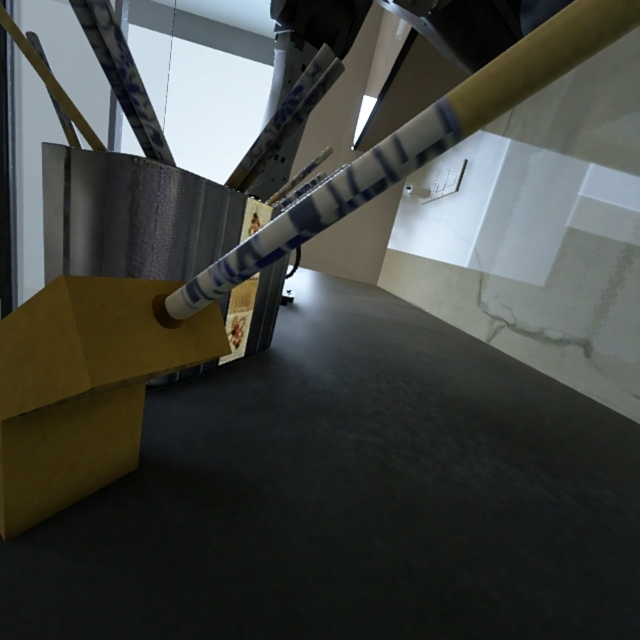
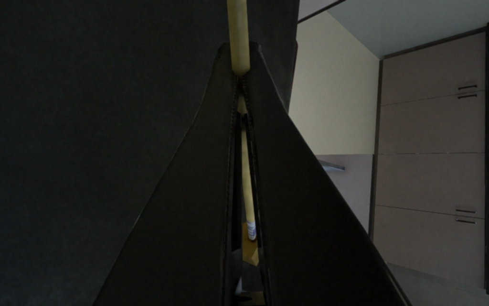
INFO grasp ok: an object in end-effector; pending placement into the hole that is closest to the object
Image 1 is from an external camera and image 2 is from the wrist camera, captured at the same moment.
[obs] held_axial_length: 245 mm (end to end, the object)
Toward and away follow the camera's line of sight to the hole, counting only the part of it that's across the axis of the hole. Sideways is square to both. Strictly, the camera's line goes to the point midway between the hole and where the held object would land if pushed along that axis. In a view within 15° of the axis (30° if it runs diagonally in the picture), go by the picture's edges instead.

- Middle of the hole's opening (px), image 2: x=252, y=237
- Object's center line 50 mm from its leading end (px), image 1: x=341, y=196
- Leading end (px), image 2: x=252, y=236
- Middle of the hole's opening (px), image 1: x=170, y=311
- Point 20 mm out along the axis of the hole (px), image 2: x=250, y=231
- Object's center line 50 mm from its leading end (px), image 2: x=251, y=224
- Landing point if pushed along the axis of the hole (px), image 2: x=252, y=237
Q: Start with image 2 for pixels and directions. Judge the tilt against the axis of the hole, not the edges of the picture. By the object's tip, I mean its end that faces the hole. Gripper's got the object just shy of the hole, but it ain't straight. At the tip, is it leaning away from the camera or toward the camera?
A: Away
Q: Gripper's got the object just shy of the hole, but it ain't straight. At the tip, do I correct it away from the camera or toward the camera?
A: Toward
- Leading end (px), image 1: x=176, y=308
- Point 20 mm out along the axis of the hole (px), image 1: x=224, y=285
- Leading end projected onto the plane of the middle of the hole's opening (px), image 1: x=170, y=311
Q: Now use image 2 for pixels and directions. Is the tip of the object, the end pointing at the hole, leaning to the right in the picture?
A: No
